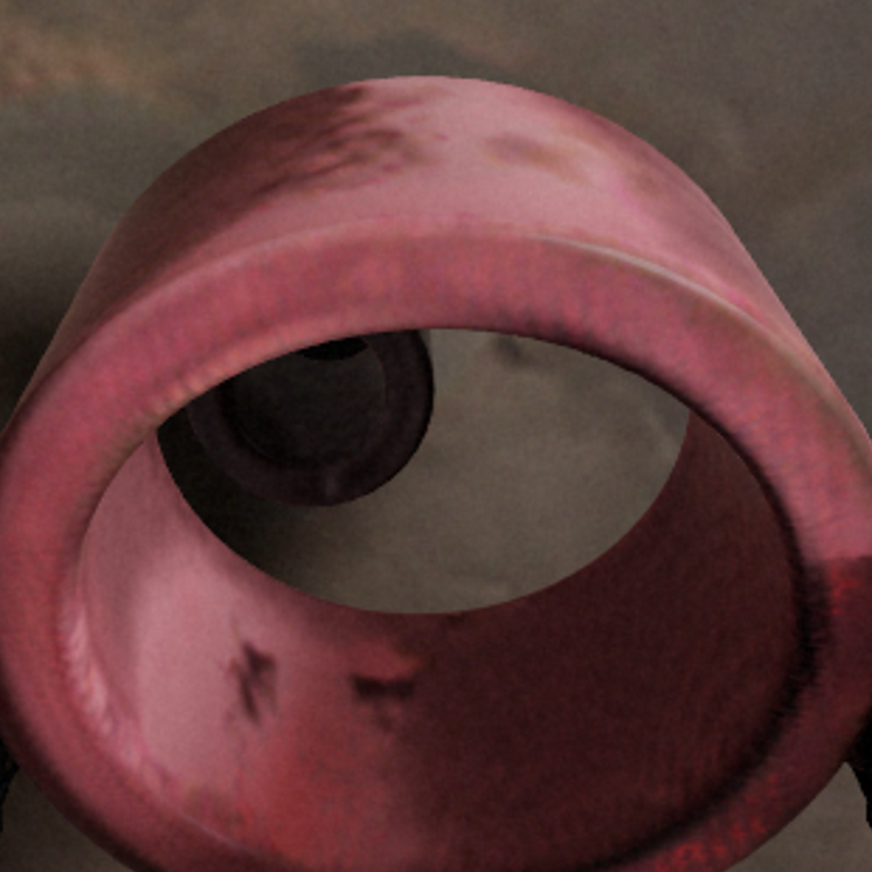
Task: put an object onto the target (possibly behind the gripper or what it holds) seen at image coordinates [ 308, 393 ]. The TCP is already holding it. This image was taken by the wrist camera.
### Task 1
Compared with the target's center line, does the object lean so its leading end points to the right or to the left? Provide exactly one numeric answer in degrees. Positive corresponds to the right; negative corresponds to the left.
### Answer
-1
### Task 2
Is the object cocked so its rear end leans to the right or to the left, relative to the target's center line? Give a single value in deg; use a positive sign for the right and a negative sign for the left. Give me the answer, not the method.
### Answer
1
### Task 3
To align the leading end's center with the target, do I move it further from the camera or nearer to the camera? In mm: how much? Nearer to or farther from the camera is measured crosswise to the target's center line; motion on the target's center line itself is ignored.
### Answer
further, 4 mm
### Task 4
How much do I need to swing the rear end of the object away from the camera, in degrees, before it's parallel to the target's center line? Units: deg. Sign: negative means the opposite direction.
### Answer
-11
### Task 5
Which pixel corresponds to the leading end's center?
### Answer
(420, 402)
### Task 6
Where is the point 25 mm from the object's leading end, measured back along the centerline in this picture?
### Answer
(429, 603)
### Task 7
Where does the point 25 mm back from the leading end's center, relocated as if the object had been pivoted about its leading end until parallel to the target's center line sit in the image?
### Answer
(426, 548)
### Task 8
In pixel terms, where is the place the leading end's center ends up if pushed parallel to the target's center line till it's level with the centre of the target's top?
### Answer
(418, 363)
